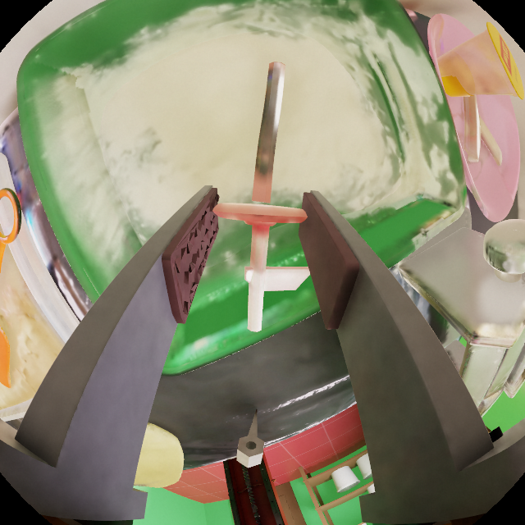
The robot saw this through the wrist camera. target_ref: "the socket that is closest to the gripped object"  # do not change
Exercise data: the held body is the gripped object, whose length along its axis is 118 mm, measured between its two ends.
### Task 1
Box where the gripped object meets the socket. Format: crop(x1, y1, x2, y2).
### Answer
crop(120, 265, 380, 525)
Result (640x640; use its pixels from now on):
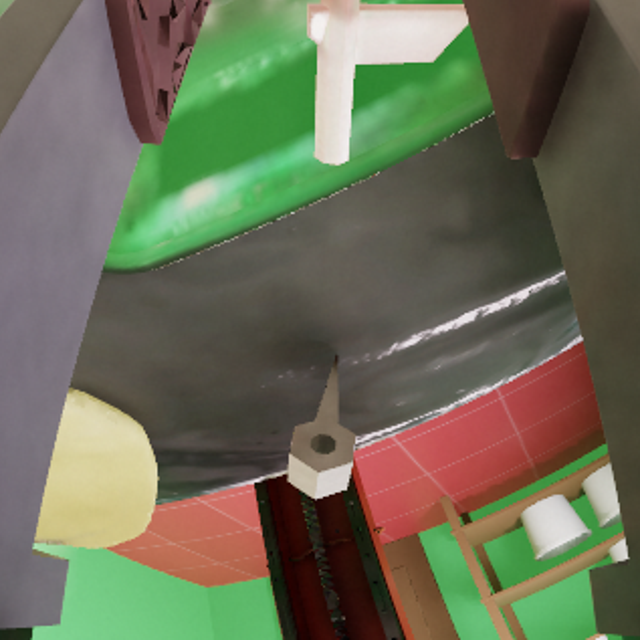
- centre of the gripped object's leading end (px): [331, 156]
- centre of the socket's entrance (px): [323, 444]
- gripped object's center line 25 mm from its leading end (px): [340, 34]
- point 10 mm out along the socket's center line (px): [325, 429]
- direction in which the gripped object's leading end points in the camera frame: [-0.08, 0.96, 0.28]
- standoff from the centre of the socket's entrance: 117.6 mm
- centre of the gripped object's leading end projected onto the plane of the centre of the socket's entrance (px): [304, 455]
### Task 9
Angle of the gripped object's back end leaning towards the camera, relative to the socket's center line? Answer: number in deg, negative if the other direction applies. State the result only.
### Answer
1
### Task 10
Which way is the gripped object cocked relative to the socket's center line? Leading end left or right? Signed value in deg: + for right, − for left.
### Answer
1
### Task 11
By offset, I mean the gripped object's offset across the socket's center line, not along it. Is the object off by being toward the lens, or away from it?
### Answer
Toward the lens, 5.1 mm.
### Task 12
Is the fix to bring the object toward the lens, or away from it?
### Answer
Away from the lens, 5.1 mm.
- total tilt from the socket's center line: 1°
